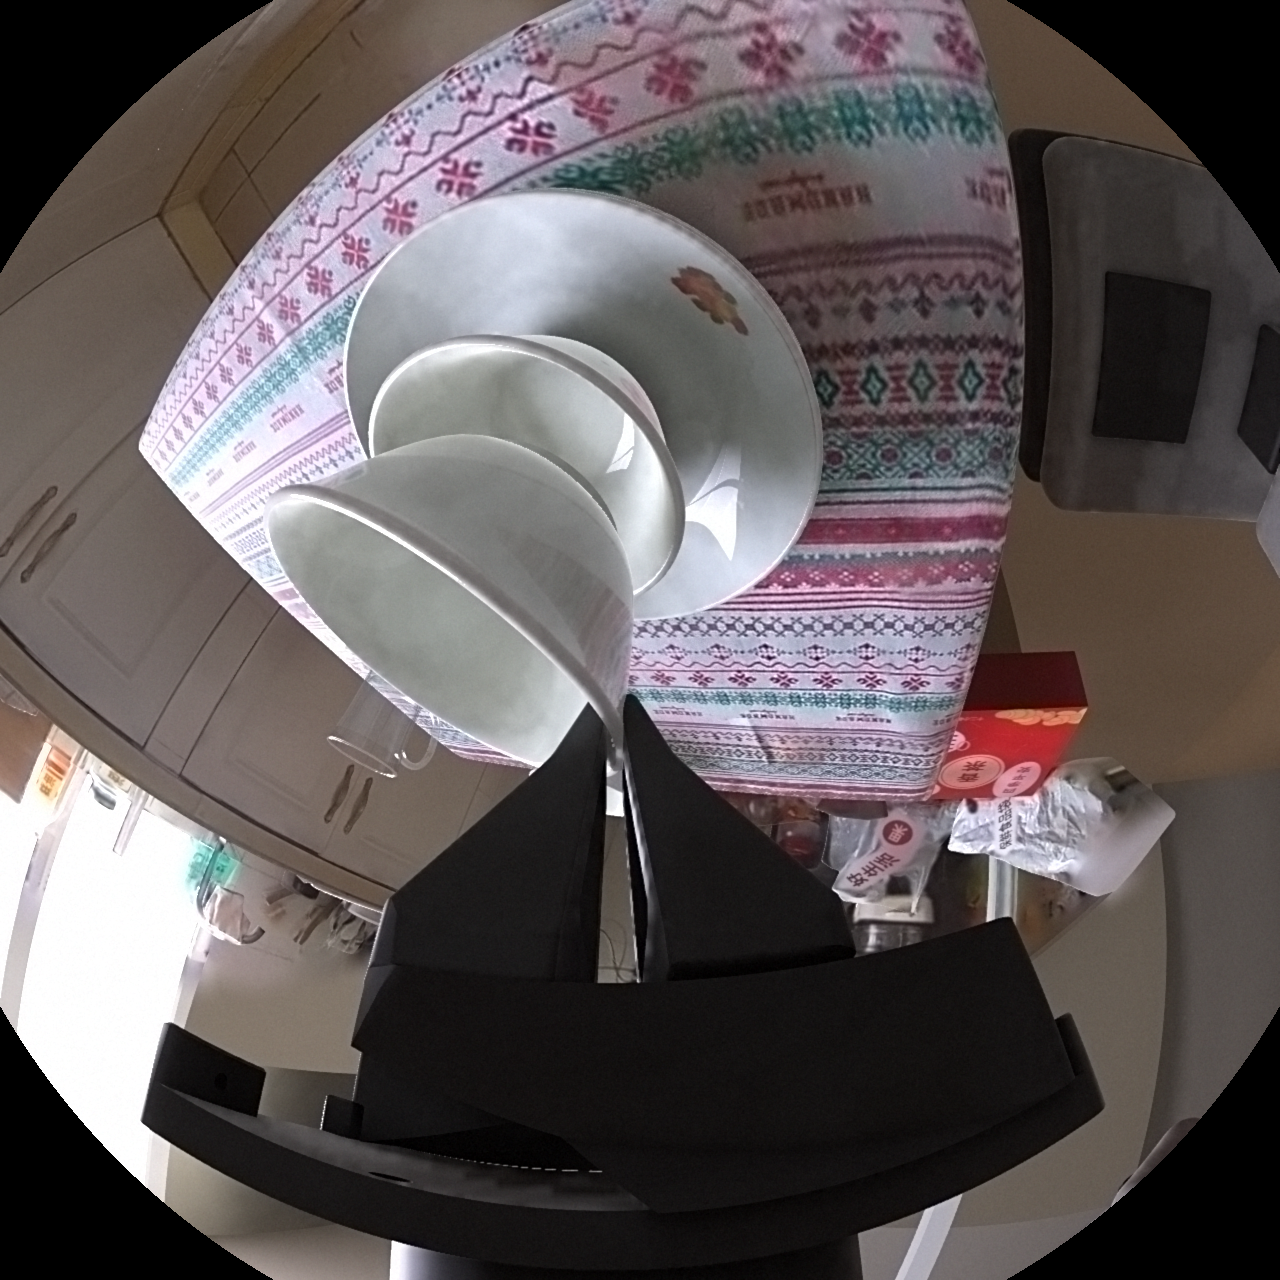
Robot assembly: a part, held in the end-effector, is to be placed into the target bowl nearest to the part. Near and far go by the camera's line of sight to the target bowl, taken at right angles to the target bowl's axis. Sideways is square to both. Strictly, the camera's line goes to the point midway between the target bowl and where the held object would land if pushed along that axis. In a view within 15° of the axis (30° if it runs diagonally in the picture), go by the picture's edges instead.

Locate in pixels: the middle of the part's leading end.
(535, 515)
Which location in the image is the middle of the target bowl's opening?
(509, 498)
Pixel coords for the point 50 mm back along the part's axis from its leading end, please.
(433, 650)
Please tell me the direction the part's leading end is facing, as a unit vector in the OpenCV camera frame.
[0.41, -0.77, 0.49]
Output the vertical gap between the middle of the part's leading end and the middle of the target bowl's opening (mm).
7 mm
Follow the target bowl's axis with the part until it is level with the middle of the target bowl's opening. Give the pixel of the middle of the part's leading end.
(544, 500)
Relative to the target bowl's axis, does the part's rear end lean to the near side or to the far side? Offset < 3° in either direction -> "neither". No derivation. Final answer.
far side
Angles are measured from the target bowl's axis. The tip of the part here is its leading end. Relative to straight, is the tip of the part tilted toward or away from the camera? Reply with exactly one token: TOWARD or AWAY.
TOWARD
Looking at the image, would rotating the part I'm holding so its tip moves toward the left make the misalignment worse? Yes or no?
No
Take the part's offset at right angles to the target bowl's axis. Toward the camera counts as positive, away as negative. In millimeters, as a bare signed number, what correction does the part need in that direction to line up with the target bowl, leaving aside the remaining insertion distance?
-8
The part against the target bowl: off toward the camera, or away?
toward the camera
